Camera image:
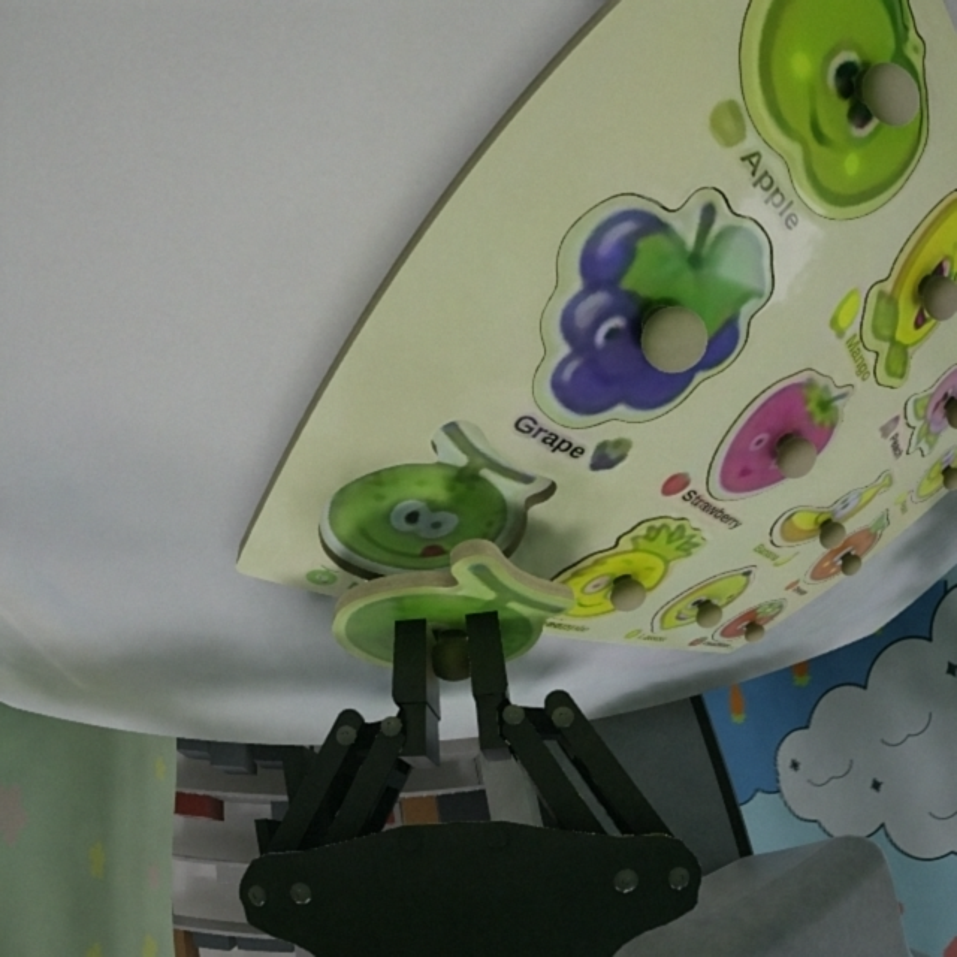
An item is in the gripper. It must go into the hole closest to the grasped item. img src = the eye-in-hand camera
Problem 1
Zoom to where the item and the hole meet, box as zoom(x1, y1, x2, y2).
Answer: zoom(180, 300, 610, 730)
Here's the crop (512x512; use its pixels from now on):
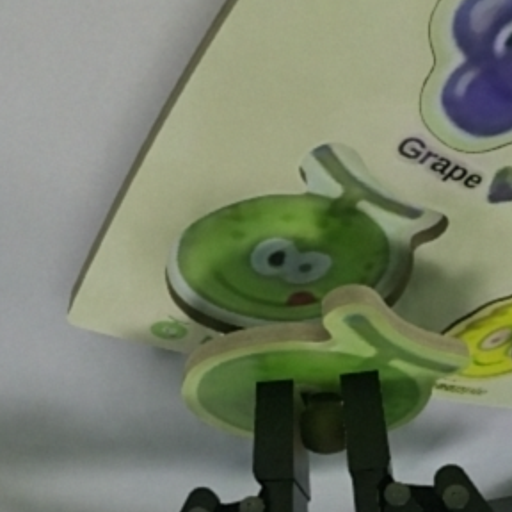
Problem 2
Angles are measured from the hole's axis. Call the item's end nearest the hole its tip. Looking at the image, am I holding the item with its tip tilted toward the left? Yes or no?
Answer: No
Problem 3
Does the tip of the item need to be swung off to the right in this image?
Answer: No.
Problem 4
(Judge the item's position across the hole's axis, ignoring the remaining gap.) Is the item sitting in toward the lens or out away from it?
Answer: out
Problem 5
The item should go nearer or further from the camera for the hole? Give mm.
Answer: Nearer, 11.9 mm.
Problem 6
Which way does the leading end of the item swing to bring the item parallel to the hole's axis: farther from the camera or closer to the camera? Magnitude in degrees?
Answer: 1° closer
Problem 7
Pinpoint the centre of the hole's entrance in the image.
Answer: (306, 264)
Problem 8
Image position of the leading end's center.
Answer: (322, 374)
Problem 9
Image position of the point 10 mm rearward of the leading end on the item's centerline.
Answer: (324, 418)
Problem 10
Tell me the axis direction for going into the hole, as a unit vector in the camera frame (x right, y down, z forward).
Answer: [-0.17, -0.73, 0.67]
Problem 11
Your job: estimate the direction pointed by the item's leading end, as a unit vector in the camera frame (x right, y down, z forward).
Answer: [-0.08, -0.73, 0.68]
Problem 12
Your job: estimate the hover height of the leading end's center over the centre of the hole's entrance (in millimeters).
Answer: 19.9
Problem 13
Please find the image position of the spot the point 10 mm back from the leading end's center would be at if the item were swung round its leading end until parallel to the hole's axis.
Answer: (329, 418)
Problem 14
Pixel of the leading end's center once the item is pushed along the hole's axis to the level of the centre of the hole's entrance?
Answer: (310, 296)
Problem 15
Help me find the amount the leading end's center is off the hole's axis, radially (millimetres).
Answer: 11.9
